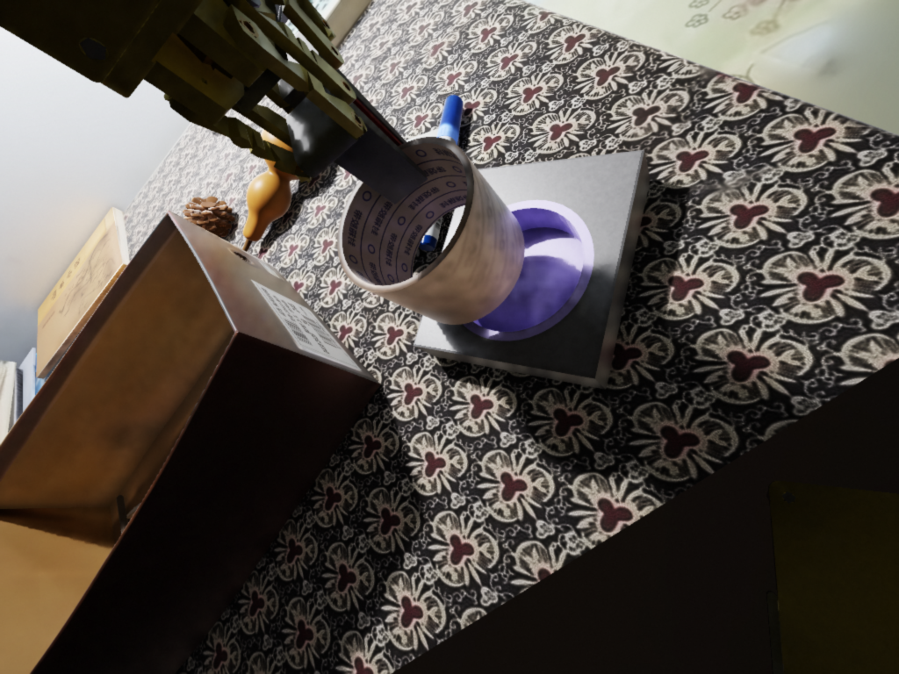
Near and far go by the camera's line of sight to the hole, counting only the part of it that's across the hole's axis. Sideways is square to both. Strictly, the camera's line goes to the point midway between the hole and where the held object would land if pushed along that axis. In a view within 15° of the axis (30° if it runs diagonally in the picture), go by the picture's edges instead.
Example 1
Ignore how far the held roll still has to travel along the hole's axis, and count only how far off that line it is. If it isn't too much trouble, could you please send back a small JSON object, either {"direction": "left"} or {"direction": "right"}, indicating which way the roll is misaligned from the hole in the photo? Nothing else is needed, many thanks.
{"direction": "left"}
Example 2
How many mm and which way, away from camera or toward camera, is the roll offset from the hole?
19.6 mm away from the camera.
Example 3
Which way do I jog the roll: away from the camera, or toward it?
toward
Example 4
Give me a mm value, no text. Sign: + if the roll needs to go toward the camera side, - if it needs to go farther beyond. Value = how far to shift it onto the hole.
19.6
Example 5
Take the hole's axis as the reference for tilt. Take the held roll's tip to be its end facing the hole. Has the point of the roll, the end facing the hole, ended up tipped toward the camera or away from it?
Away from it
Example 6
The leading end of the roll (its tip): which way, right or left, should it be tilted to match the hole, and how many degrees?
Left, 3°
